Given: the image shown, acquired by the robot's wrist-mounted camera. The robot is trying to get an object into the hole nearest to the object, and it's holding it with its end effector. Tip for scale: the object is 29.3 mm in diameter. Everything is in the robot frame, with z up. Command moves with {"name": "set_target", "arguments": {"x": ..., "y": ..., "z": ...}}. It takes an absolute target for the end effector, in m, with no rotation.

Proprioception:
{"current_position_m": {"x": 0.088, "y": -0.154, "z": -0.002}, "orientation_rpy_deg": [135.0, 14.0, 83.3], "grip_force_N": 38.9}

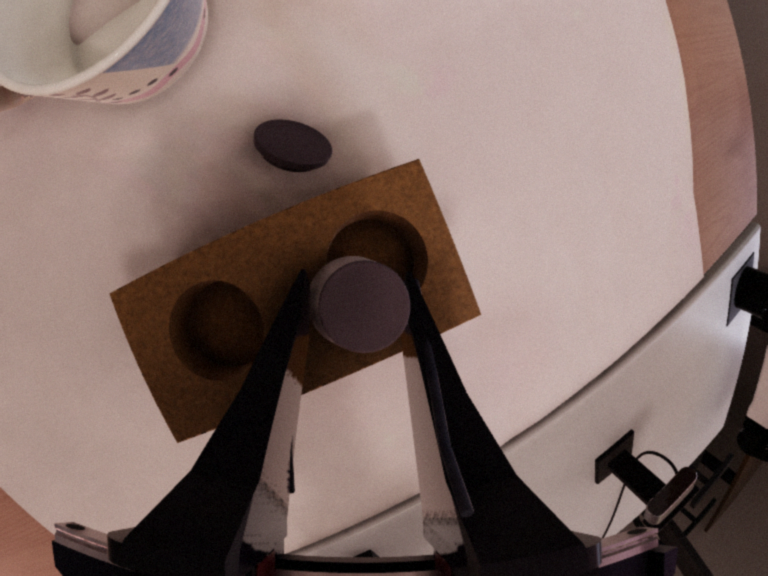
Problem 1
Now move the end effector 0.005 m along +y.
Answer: {"name": "set_target", "arguments": {"x": 0.088, "y": -0.149, "z": -0.002}}
